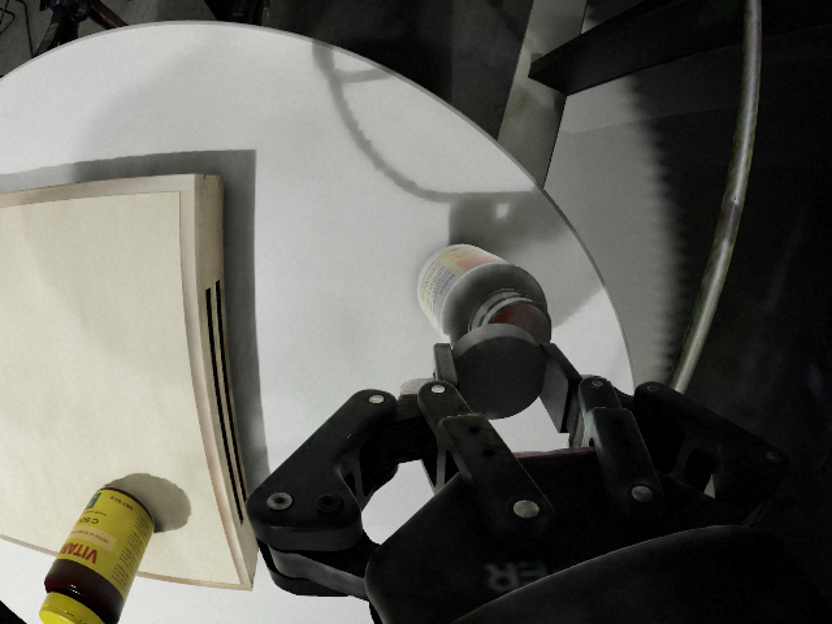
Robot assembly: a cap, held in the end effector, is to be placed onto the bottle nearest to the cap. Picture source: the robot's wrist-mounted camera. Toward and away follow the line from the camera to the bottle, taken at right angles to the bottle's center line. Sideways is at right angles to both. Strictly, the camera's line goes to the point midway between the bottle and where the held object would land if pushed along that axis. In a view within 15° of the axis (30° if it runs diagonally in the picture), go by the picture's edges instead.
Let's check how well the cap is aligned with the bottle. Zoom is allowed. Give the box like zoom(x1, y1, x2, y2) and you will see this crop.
zoom(380, 240, 630, 490)
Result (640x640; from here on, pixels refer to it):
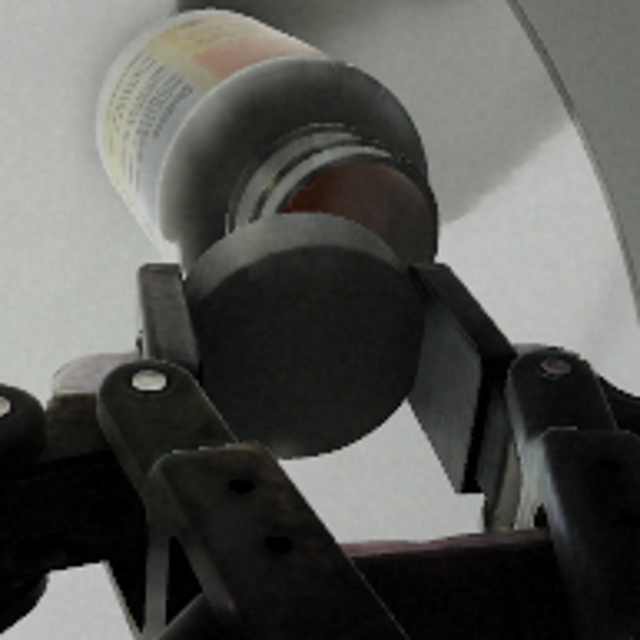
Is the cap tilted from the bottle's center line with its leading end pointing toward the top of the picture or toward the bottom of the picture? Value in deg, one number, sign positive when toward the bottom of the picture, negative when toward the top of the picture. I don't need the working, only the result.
-11
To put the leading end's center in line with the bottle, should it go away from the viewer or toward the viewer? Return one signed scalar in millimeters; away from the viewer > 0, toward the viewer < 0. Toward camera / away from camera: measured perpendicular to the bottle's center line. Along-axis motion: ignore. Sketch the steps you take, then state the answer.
Leading end at [292, 323], bottle at [353, 249]
Gap along the axis ≈ 11.7 mm
Pushed straight on, it lands at [269, 295]
Its miss has a component of 27.3 px toward the viewer
Scale that way ≈ 4.91 px/mm
Offset = 27.3 / 4.91 = 5.6 mm
So: 5.6
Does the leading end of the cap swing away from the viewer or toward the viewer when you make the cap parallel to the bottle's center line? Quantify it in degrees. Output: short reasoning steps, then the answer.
Leading end at [292, 323]
10 mm back along its center line: [303, 356]
If it were straight, that would be at [314, 349]
The difference has a component of 1.2 px toward the viewer
At about 5.3 px/mm, that's 1.2 / 5.3 = 0.2 mm
Its tail end leans asin(0.2 / 10) = 1° that way, so its leading end points away from the viewer
So: toward, 1°
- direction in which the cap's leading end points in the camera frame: [-0.02, -0.41, 0.91]
